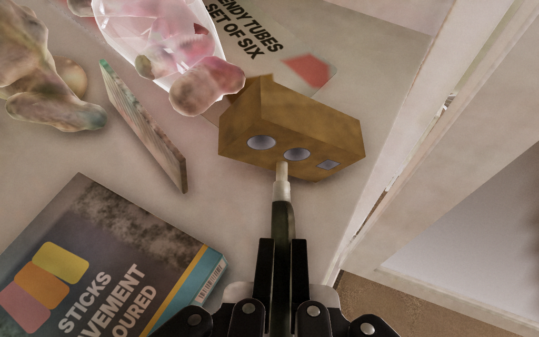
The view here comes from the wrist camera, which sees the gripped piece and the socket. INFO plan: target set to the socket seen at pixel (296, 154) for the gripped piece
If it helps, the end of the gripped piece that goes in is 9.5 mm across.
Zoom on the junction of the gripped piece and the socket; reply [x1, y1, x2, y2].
[210, 120, 310, 220]
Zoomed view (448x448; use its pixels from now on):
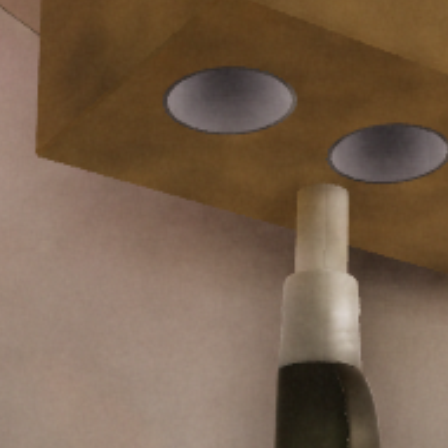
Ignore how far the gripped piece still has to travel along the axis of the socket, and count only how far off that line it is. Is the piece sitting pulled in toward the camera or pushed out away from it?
Pushed out away from the camera, 3.9 mm.
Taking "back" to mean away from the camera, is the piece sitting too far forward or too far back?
too far back
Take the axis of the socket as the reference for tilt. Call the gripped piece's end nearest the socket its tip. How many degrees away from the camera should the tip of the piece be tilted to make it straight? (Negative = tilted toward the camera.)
6°
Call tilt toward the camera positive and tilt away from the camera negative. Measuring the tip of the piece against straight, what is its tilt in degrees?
+6°
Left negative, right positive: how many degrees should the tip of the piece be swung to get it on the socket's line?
-3°
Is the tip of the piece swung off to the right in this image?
Yes.
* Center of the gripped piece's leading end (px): x=322, y=191
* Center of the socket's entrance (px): x=389, y=154
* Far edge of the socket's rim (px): x=389, y=181
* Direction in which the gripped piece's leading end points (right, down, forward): [0.02, -0.94, 0.35]
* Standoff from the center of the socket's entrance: 2.3 mm
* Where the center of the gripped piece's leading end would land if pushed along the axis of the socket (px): x=321, y=174
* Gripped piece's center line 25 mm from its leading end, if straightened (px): x=333, y=388
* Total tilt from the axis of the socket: 7 deg
